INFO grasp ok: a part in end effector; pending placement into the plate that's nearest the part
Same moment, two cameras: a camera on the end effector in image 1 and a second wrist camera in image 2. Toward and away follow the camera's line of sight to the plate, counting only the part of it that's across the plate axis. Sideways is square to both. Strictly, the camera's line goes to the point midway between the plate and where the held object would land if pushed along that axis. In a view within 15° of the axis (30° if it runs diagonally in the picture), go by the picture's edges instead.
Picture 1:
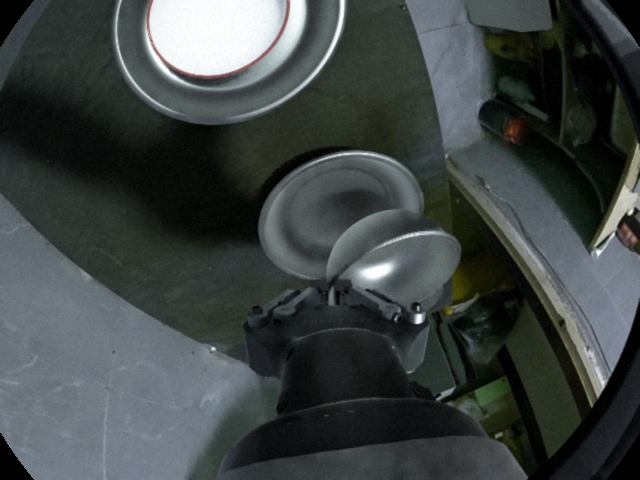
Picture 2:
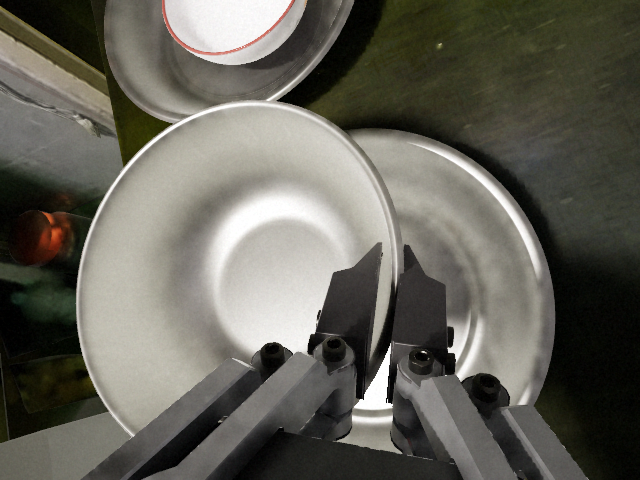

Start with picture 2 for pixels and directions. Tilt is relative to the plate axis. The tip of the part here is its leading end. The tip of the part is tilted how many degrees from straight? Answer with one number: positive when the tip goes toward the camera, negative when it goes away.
+2.0°
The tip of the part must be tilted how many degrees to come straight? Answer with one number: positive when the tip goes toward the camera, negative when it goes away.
-2.0°
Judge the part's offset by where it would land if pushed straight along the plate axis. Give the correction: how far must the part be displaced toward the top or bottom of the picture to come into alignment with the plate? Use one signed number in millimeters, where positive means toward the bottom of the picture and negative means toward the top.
+3.8 mm
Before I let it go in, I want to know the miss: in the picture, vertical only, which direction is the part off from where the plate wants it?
Up
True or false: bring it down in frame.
True
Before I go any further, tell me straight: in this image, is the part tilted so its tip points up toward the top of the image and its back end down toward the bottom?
No
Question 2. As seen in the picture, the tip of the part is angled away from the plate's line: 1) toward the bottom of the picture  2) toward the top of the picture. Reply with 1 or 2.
1
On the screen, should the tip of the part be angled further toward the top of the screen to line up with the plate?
Yes
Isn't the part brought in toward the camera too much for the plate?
No
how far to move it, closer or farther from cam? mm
closer, 28.5 mm
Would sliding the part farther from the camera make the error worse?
Yes
